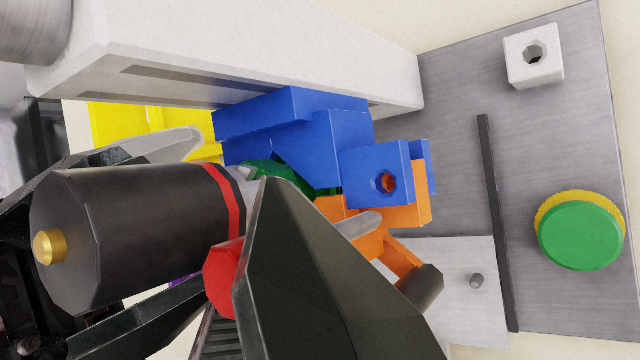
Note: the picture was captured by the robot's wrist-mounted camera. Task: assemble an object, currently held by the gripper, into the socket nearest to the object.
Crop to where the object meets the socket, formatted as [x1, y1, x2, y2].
[300, 130, 430, 260]
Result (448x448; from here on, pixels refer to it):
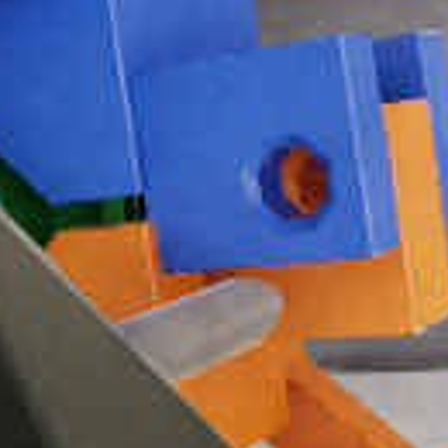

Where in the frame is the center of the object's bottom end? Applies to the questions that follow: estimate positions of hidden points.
(271, 298)

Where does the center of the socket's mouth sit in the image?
(287, 184)

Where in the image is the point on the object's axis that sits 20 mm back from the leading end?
(154, 350)

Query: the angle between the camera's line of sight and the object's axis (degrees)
32°

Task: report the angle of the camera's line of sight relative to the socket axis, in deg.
25°

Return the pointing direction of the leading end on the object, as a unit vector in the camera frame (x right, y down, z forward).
[0.61, -0.14, 0.78]

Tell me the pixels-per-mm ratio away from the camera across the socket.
9.1

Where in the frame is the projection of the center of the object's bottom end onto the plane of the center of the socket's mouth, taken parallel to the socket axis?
(302, 285)

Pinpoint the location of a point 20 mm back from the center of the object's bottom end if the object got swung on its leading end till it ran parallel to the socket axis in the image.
(168, 342)

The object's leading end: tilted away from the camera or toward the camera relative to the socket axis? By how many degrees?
Toward, 4°
